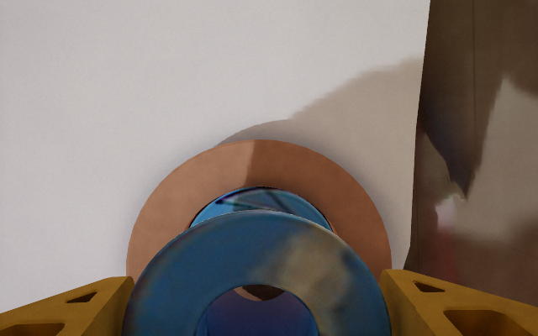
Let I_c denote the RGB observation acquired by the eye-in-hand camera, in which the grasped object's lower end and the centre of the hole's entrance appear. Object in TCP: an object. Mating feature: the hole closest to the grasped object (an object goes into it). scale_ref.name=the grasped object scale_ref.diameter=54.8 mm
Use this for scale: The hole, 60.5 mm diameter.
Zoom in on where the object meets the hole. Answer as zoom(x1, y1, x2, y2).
zoom(130, 26, 440, 336)
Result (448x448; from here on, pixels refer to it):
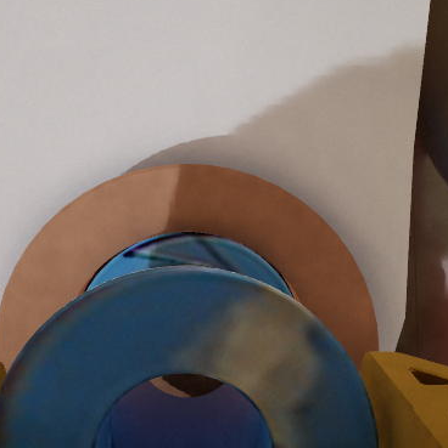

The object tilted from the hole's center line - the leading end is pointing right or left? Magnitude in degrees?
0°

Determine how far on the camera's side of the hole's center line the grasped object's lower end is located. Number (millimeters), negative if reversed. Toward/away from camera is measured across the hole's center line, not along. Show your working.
Leading end at (188, 346), hole at (187, 357)
Gap along the axis ≈ 1.9 mm
Pushed straight in, it lands at (188, 343)
Its miss has a component of 13.2 px towards the camera
Scale that way ≈ 4.07 px/mm
Offset = 13.2 / 4.07 = 3.2 mm
=> +3.2

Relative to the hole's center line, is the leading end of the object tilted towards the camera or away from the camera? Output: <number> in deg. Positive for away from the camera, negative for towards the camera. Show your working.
If it were straight, the object would be seen about 17° from end-on
It's seen about 16° from end-on
Its back end leans 17 - 16 = 1° towards the camera, so its leading end points away from the camera
=> +1

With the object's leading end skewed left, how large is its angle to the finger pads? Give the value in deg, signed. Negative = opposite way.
0

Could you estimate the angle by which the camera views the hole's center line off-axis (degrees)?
18°

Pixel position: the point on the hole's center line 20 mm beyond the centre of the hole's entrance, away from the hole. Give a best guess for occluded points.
(186, 388)
